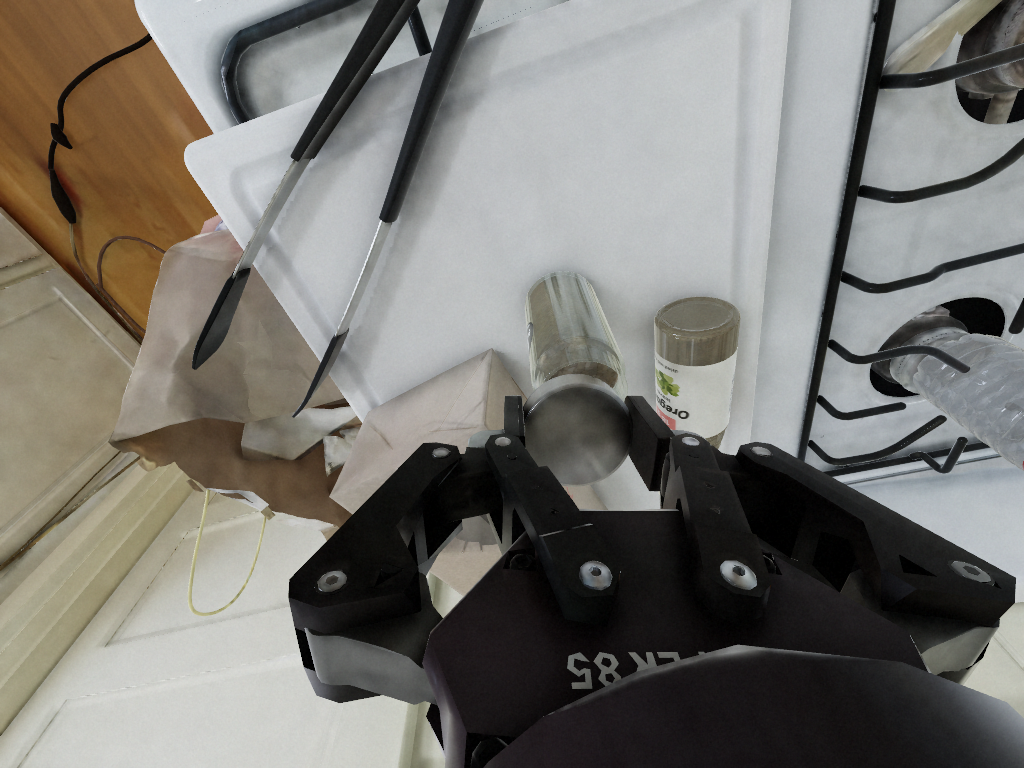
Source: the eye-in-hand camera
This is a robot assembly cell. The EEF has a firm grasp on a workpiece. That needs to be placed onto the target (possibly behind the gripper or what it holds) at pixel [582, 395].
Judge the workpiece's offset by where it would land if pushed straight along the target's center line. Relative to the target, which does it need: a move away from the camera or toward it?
toward
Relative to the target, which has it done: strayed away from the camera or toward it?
away
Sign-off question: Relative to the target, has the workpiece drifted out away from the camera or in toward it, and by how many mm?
Out away from the camera, 4.6 mm
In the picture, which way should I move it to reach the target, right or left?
right
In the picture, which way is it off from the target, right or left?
left
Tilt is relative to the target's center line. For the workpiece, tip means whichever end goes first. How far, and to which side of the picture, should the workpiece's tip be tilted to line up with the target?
6° to the right
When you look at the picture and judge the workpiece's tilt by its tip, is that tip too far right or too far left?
The tip is too far left.
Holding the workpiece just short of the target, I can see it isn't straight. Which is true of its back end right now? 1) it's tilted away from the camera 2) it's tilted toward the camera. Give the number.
2
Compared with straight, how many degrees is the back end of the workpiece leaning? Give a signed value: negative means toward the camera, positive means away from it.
-19°
